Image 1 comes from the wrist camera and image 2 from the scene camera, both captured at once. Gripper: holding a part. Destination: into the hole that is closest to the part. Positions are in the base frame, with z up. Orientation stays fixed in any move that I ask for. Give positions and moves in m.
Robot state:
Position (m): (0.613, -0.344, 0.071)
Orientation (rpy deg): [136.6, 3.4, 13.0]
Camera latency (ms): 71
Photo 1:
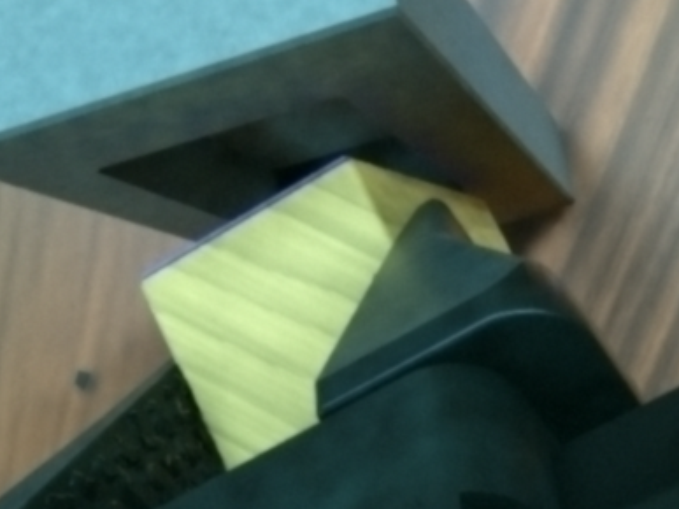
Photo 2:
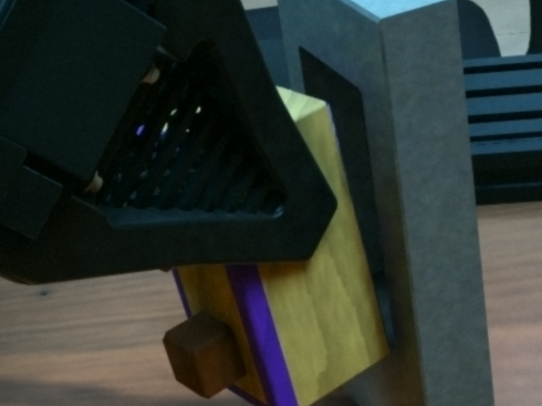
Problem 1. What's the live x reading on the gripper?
0.613 m
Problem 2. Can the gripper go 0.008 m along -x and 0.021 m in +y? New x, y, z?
(0.605, -0.323, 0.071)
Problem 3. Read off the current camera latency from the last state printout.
71 ms
